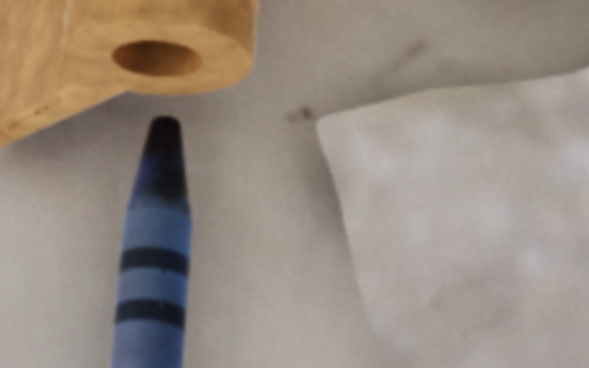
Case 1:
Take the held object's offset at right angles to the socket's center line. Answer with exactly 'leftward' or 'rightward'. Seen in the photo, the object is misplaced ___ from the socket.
rightward
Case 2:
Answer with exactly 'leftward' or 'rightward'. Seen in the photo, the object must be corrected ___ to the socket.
leftward
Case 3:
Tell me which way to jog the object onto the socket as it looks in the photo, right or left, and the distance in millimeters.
Left, 1.5 millimeters
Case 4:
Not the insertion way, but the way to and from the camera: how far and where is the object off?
8.2 mm too far from the camera
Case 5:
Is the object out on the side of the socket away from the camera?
Yes
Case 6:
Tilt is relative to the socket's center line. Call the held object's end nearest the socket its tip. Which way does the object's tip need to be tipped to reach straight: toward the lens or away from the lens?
Toward the lens, by 4°.
